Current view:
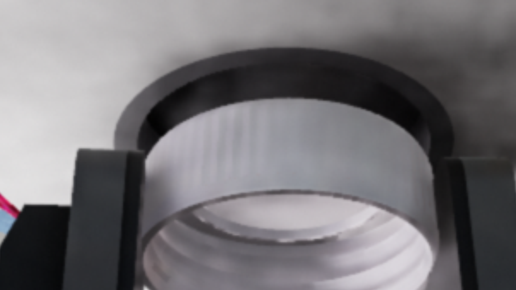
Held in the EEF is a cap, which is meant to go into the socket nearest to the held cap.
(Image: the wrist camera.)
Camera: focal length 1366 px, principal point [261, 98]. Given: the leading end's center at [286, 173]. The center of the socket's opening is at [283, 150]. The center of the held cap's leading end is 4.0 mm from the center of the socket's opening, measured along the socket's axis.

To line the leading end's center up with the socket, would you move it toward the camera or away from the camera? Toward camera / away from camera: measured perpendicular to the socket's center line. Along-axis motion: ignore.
away

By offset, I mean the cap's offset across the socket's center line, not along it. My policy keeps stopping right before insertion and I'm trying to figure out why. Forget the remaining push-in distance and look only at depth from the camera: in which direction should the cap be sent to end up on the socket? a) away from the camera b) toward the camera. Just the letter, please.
a

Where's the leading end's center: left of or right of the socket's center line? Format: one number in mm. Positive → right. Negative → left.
0.3

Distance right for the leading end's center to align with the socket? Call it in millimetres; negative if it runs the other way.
-0.3

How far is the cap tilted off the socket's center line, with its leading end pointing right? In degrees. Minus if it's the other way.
0

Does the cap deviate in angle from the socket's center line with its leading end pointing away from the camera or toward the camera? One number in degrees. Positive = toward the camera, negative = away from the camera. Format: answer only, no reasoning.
1
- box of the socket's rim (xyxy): [137, 63, 430, 223]
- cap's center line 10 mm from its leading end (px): [287, 254]
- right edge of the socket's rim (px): [429, 147]
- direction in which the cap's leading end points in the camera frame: [0.00, -0.83, 0.56]
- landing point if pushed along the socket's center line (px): [285, 142]
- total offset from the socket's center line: 1.5 mm
